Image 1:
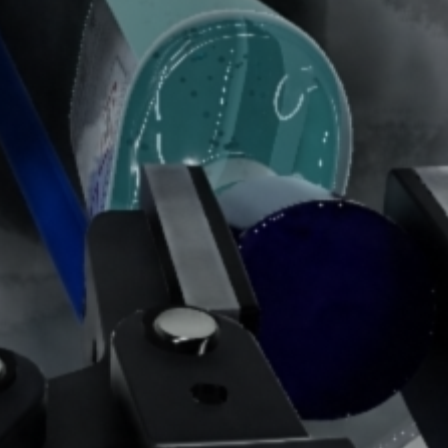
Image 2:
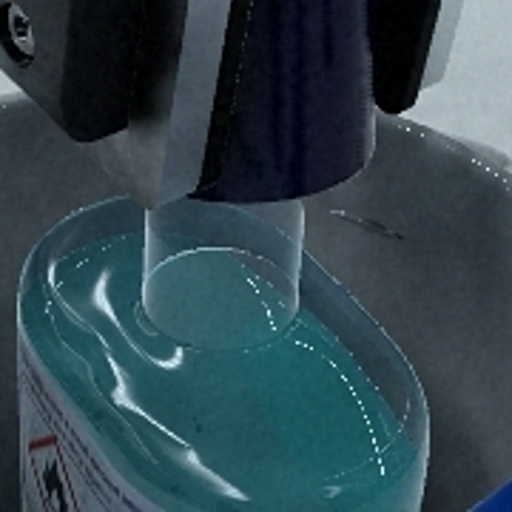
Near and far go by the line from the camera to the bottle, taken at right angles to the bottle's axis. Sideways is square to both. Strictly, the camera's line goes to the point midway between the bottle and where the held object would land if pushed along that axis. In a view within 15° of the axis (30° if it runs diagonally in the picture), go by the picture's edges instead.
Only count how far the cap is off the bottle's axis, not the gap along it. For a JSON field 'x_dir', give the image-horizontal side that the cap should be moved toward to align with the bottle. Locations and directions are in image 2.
left

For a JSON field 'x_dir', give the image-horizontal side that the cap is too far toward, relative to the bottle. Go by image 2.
right

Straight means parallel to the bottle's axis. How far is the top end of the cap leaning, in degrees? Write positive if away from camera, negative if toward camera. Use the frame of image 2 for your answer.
+7°

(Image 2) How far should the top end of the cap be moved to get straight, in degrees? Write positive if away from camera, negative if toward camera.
-7°

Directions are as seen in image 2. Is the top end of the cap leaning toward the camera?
No

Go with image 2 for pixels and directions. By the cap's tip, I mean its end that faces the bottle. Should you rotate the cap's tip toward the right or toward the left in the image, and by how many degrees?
Toward the left, 5°

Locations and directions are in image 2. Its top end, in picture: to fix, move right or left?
right

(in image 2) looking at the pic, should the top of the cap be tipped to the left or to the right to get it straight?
right
